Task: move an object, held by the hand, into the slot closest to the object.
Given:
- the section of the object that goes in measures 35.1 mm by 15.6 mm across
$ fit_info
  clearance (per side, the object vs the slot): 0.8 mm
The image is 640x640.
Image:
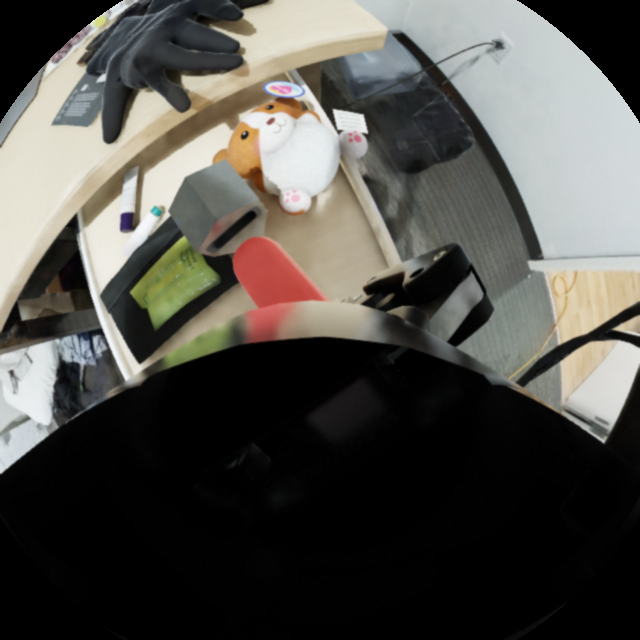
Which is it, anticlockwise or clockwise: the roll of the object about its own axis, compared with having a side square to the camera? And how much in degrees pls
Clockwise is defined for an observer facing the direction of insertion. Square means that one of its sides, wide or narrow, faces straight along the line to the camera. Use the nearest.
23° anticlockwise
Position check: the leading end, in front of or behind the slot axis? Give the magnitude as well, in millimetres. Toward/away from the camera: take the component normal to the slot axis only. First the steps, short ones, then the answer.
Leading end at [244, 244], slot at [234, 230]
Gap along the axis ≈ 11.9 mm
Pushed straight in, it lands at [234, 231]
Its miss has a component of 1.3 px away from the viewer
Scale that way ≈ 0.52 px/mm
Offset = 1.3 / 0.52 = 2.5 mm
Answer: 2.5 mm behind
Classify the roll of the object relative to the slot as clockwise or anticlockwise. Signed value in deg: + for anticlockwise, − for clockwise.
15
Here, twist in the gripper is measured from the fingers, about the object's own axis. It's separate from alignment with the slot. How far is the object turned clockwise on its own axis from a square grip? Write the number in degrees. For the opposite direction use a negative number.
-14
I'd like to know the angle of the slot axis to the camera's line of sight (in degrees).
69
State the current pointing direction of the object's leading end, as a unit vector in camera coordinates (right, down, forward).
[-0.62, -0.78, -0.12]
